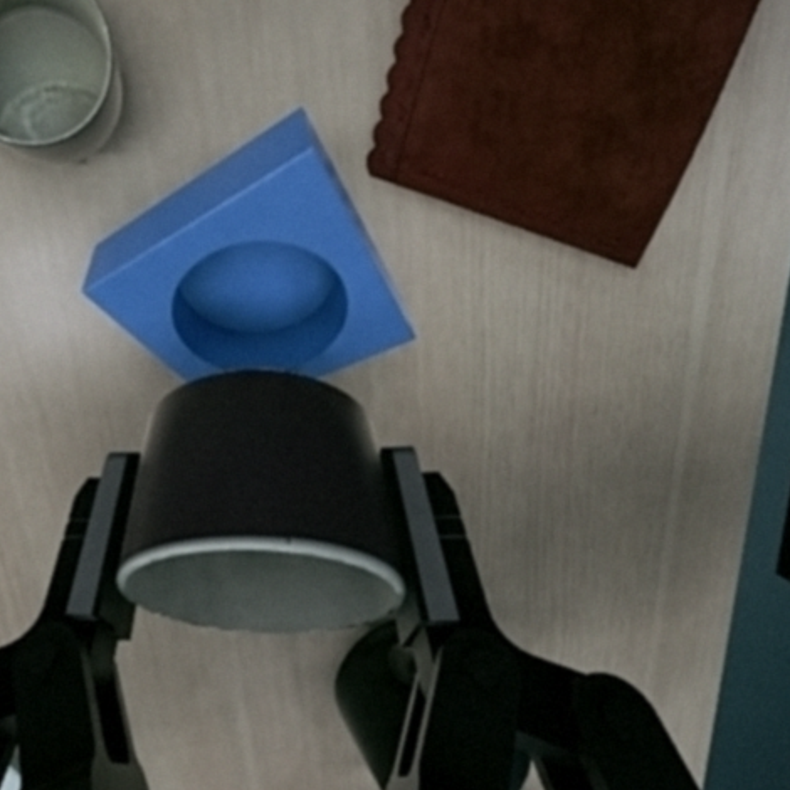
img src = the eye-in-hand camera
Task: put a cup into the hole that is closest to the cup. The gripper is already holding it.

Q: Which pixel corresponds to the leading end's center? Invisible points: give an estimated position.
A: (259, 434)
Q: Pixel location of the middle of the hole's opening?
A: (259, 316)
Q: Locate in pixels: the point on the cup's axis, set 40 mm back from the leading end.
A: (256, 597)
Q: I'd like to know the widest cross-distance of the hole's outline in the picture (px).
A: 177 px
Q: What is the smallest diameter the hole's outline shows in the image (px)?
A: 132 px
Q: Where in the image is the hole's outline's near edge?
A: (255, 240)
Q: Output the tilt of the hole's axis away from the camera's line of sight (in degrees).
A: 42°
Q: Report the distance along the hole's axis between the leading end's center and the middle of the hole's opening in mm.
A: 55.3 mm
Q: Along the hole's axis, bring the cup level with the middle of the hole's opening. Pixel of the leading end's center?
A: (252, 296)
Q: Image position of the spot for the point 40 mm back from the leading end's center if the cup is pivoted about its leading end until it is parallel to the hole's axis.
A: (267, 597)
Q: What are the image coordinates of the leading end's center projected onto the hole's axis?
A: (268, 452)
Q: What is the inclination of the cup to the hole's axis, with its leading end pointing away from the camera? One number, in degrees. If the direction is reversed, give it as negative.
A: 0
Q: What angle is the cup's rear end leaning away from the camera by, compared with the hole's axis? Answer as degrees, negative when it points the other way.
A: 0
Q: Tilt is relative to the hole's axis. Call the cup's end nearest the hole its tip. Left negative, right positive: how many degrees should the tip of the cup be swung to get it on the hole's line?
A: -3°
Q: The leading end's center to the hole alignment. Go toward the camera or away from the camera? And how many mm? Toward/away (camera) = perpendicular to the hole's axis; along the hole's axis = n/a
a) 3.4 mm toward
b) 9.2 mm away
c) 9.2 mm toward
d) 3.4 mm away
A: b
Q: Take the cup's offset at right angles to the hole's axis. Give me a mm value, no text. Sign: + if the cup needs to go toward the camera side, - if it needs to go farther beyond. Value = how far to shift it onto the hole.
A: -9.2
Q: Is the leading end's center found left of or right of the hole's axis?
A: Left
